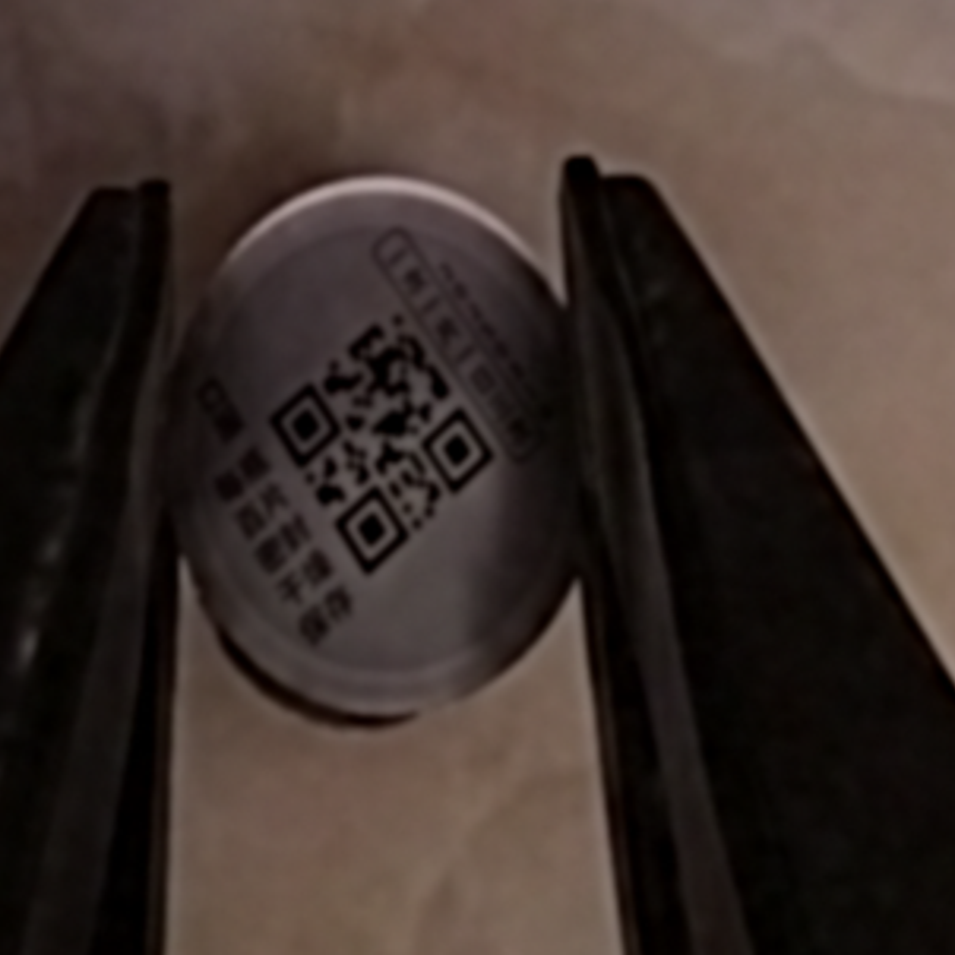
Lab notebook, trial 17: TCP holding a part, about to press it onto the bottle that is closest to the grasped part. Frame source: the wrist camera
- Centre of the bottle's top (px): (348, 524)
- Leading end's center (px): (383, 409)
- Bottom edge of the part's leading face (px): (386, 668)
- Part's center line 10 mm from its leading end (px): (381, 433)
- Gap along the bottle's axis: 6.9 mm
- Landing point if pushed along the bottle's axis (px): (394, 387)
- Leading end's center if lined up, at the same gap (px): (334, 556)

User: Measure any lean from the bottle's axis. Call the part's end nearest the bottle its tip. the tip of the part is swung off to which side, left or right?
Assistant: left

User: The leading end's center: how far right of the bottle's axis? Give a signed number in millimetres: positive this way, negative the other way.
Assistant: 3.2

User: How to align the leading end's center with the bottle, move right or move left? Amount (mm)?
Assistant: Left, 3.2 mm

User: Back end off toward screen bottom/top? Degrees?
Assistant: Toward screen top, 4°

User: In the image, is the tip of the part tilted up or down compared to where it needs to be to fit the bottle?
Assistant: down

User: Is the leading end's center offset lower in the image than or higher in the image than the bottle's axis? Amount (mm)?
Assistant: Higher, 7.9 mm
